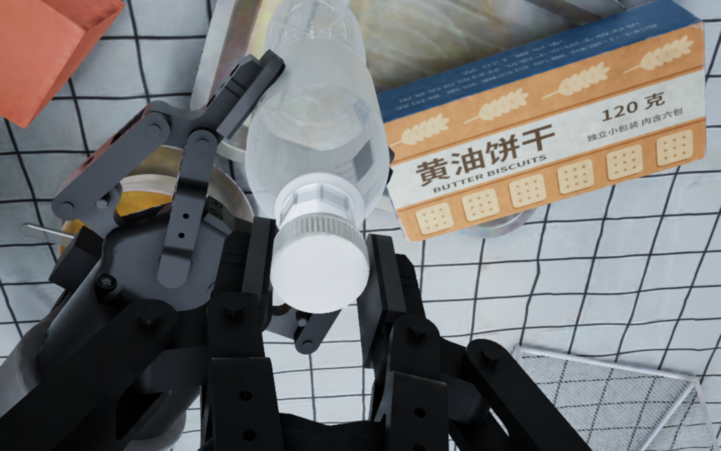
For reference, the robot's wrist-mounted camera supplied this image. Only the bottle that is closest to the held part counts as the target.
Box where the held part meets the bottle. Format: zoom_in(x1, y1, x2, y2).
zoom_in(250, 170, 420, 340)
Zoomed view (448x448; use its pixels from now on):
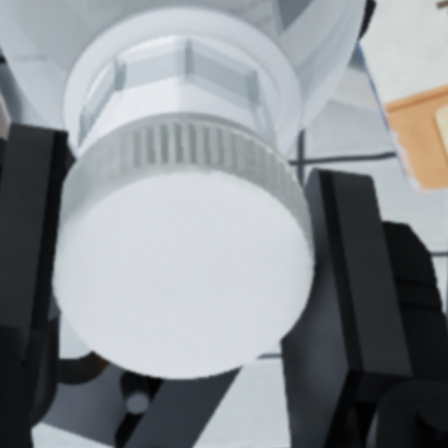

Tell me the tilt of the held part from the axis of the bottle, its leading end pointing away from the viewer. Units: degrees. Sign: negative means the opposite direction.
4

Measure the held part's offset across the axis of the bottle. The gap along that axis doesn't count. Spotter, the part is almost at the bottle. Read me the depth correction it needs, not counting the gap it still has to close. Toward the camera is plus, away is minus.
+2 mm

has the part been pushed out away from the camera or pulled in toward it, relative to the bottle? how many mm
pushed out away from the camera, 2 mm

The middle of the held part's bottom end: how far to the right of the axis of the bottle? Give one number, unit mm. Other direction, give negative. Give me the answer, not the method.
0
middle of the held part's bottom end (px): [181, 219]
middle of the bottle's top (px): [178, 160]
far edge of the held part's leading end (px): [184, 321]
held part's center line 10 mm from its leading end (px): [183, 268]
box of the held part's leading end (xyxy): [54, 109, 305, 321]
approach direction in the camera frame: [-0.07, -0.56, 0.83]
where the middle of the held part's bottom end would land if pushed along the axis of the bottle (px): [179, 171]
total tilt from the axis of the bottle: 4°
